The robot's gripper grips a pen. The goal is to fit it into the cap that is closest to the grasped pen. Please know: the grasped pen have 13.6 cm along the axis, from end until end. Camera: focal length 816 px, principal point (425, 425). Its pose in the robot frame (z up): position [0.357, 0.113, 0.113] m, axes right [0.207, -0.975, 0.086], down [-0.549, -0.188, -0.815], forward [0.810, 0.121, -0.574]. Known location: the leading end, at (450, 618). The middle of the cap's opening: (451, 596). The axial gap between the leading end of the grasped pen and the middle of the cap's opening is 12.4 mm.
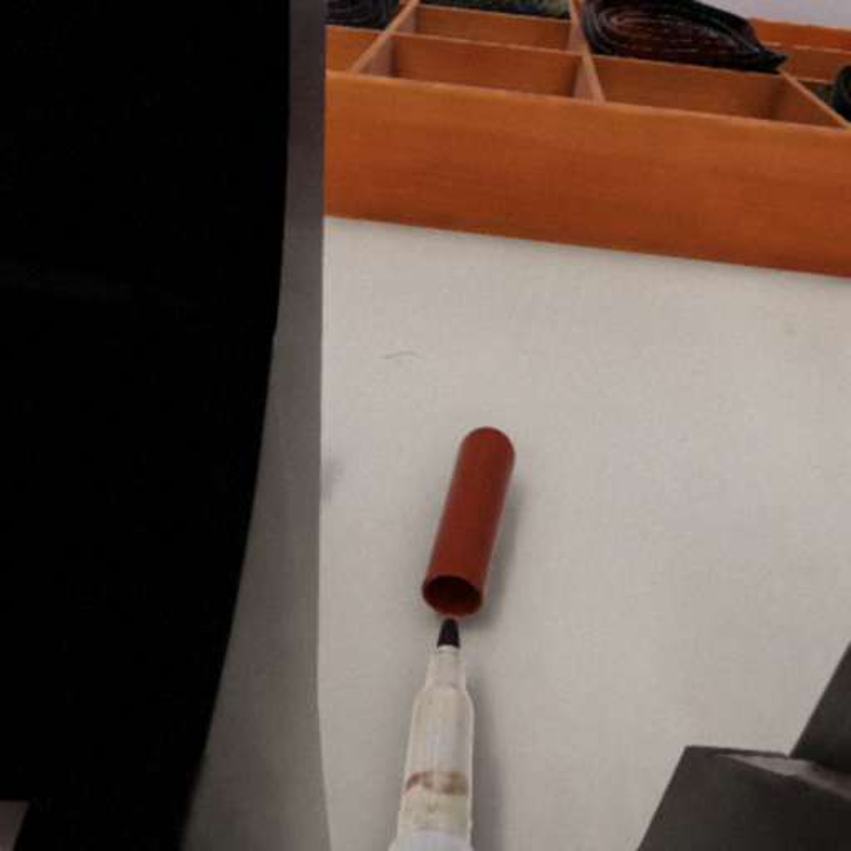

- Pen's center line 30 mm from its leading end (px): (436, 800)
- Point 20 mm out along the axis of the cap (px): (427, 693)
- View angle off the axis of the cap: 48 degrees
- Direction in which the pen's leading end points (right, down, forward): [0.08, -0.55, 0.83]
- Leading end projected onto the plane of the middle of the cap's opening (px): (464, 561)
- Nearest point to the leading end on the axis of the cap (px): (437, 653)
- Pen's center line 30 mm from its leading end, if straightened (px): (405, 802)
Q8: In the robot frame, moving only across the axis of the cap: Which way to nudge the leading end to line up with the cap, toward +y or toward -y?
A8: +y
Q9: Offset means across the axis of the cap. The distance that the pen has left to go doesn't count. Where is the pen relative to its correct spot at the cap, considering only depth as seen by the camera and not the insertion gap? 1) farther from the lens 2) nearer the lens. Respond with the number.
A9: 2
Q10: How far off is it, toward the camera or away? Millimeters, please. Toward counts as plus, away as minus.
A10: +8.9 mm
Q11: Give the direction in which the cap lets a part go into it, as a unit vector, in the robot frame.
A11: [1.00, 0.00, 0.03]
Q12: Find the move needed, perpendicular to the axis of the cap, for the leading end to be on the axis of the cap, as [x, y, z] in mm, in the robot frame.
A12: [0.3, 1.2, -8.8]
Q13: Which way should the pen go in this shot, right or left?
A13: It should go left.
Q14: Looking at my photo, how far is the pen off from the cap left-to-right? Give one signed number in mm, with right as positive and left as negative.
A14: +0.7 mm
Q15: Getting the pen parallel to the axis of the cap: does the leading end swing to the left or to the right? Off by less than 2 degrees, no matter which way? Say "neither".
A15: Right
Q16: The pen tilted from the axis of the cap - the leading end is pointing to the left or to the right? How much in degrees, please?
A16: Left, 7 degrees
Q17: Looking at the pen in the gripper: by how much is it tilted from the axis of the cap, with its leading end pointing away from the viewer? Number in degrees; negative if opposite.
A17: +4
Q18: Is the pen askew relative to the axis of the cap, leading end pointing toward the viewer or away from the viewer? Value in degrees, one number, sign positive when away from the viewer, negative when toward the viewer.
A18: +4
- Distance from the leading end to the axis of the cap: 8.9 mm
